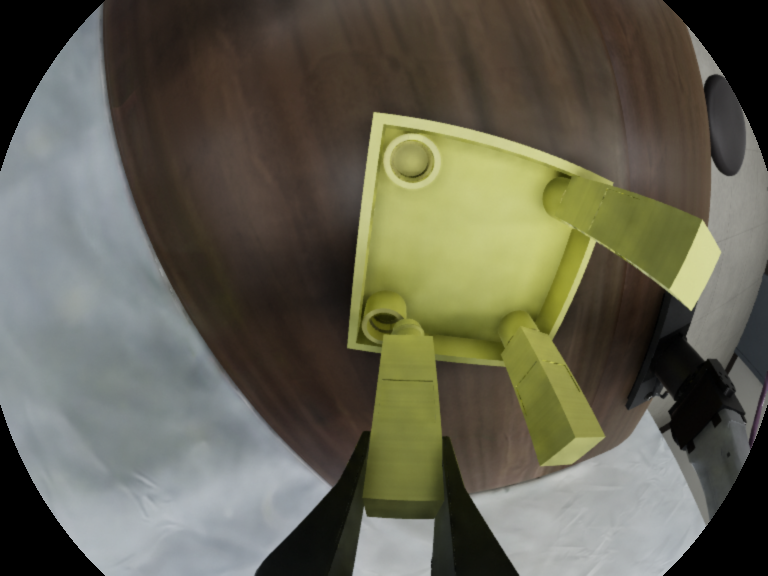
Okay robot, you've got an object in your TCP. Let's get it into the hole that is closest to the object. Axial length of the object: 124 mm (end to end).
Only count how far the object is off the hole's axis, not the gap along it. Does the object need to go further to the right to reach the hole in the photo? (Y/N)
N
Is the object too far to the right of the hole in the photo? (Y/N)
Y
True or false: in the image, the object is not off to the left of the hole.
True
